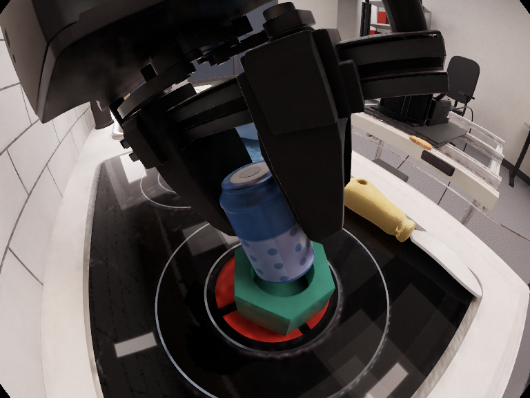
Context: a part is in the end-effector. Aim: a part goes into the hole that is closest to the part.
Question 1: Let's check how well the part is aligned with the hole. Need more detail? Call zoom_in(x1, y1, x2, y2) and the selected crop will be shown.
zoom_in(210, 150, 410, 350)
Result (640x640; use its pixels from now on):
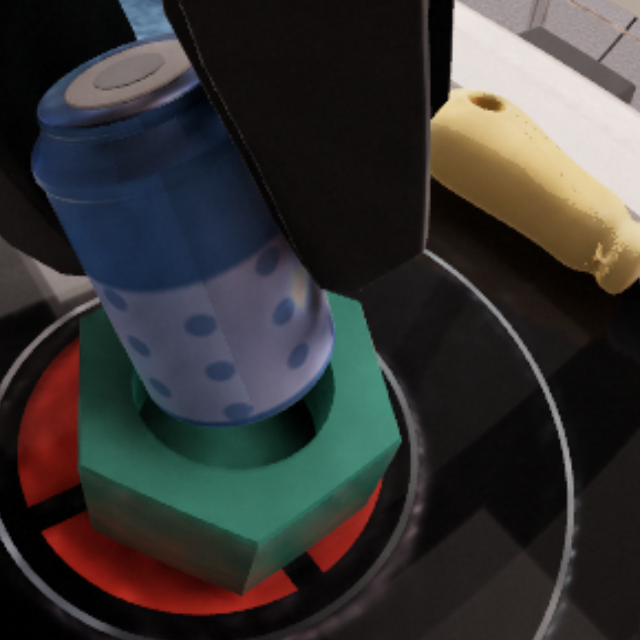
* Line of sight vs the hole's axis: 33°
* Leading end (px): (240, 354)
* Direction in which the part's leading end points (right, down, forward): [0.32, 0.83, 0.45]
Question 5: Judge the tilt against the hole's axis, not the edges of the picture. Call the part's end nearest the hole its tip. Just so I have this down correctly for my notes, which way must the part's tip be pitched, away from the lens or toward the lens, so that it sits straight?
Away
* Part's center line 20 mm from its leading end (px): (183, 210)
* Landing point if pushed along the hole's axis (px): (236, 377)
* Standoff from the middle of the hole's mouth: 4.7 mm
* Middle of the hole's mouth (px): (233, 378)
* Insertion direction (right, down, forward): [-0.01, 0.78, 0.63]
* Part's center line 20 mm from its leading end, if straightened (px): (256, 225)
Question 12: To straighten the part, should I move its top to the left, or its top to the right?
Top to the right
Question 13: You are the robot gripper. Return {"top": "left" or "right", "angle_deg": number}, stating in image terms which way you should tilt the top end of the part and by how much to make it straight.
{"top": "right", "angle_deg": 20}
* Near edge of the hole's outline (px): (220, 468)
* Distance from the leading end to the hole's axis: 0.4 mm
